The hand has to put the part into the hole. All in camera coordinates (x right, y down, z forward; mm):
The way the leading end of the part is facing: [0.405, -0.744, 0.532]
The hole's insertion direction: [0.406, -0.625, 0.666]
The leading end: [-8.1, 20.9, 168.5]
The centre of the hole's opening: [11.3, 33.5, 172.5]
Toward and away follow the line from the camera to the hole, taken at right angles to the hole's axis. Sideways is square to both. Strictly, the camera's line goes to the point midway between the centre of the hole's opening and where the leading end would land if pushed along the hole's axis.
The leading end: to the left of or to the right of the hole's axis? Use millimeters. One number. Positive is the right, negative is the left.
-22.7
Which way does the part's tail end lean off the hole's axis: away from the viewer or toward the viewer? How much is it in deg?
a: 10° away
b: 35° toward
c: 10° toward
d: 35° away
a
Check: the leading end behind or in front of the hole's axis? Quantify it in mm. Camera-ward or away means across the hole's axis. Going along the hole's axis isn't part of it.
5.6 mm in front
